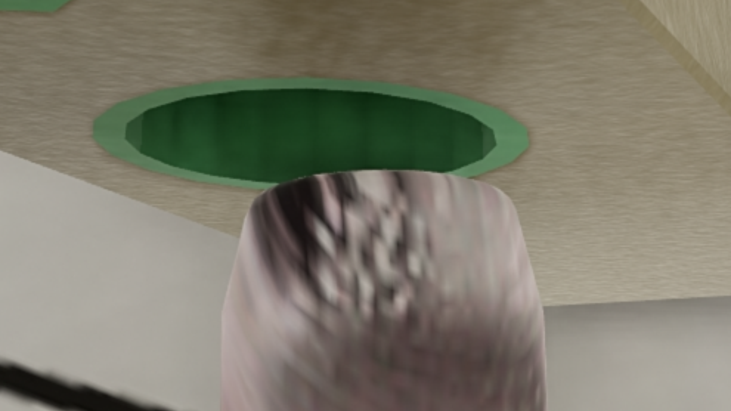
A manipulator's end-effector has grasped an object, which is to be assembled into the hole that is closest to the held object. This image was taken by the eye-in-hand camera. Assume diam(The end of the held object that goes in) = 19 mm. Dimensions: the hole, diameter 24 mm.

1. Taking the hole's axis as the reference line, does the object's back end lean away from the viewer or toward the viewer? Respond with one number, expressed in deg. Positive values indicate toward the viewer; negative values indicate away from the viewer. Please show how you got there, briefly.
If it were straight, the object would be seen about 77° from end-on
It's seen about 78° from end-on
Its back end leans 78 - 77 = 1° away from the viewer, so its leading end points toward the viewer
Answer: -1
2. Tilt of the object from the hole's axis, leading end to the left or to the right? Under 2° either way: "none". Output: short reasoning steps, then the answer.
Leading end at (380, 180)
10 mm back along its center line: (382, 345)
If it were straight, that would be at (379, 345)
The difference has a component of 3.2 px to the right
At about 16.9 px/mm, that's 3.2 / 16.9 = 0.2 mm
Its back end leans asin(0.2 / 10) = 1° that way, so its leading end points to the left
Answer: none
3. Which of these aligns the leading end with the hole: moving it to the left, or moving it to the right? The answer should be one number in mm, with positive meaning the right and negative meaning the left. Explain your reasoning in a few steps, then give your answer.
Leading end at (380, 180), hole at (310, 142)
Gap along the axis ≈ 3.7 mm
Pushed straight in, it lands at (381, 122)
Its miss has a component of 70.5 px to the right
Scale that way ≈ 15.72 px/mm
Offset = 70.5 / 15.72 = 4.5 mm
Answer: -4.5
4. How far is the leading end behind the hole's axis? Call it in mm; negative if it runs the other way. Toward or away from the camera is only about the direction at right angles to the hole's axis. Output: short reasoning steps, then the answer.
Leading end at (380, 180), hole at (310, 142)
Gap along the axis ≈ 3.7 mm
Pushed straight in, it lands at (381, 122)
Its miss has a component of 20.9 px toward the viewer
Scale that way ≈ 4.13 px/mm
Offset = 20.9 / 4.13 = 5.1 mm
Answer: -5.1
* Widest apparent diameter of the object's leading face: 256 px
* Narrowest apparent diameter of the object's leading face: 55 px
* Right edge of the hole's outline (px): (496, 145)
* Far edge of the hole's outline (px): (313, 185)
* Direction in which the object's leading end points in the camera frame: [0.00, -0.95, 0.31]
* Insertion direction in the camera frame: [0.02, -0.94, 0.33]
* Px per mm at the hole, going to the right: 15.3
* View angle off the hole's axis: 75°
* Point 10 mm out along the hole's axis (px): (306, 295)
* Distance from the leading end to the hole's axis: 6.8 mm
